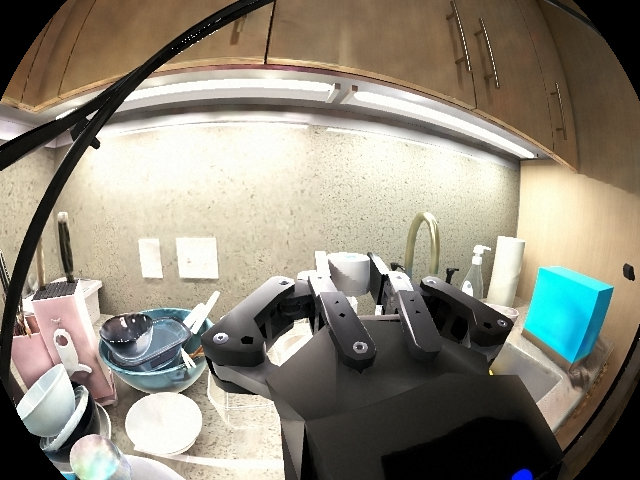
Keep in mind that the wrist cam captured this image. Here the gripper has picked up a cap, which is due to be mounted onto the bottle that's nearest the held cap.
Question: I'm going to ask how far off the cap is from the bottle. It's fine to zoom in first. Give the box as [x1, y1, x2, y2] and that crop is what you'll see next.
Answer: [310, 230, 410, 330]
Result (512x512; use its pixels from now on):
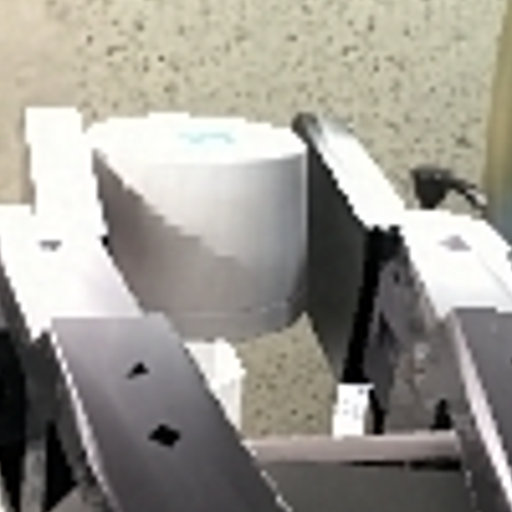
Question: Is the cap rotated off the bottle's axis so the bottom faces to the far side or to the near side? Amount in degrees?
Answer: 2.4° to the near side
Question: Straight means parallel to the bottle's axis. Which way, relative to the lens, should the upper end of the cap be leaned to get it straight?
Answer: Toward the lens
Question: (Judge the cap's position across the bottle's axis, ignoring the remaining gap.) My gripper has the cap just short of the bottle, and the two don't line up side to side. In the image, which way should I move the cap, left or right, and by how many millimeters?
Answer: Left, 4.9 mm
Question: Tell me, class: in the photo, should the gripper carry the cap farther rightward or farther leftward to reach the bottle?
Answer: It should carry it farther leftward.
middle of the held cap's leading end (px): (185, 302)
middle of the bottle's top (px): (146, 358)
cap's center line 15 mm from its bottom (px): (191, 195)
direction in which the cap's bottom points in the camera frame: [-0.03, 0.99, 0.12]
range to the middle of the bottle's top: 17.1 cm
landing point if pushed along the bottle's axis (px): (181, 360)
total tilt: 2.5°
